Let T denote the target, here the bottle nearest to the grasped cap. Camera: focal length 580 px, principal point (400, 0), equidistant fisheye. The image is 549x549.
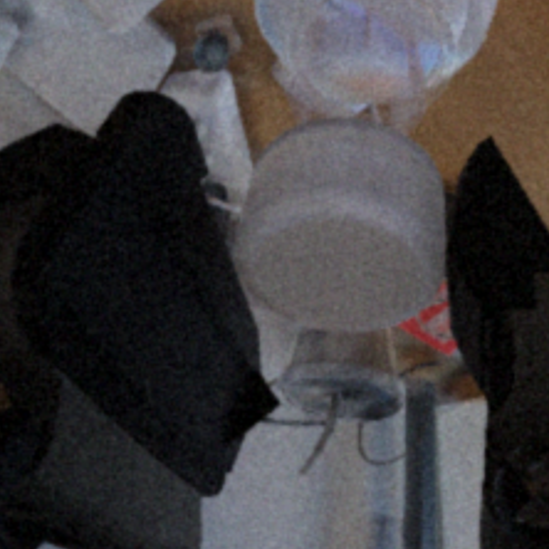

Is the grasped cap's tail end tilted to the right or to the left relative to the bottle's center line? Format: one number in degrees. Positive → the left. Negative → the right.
0.8
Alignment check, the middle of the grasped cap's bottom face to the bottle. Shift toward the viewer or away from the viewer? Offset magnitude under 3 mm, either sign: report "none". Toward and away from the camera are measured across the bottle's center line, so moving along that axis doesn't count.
toward
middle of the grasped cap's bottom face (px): (347, 193)
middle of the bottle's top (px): (355, 103)
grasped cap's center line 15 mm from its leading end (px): (339, 265)
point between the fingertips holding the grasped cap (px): (348, 194)
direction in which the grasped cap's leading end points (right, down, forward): [0.00, -0.38, 0.92]
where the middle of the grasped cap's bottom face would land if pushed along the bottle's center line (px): (353, 131)
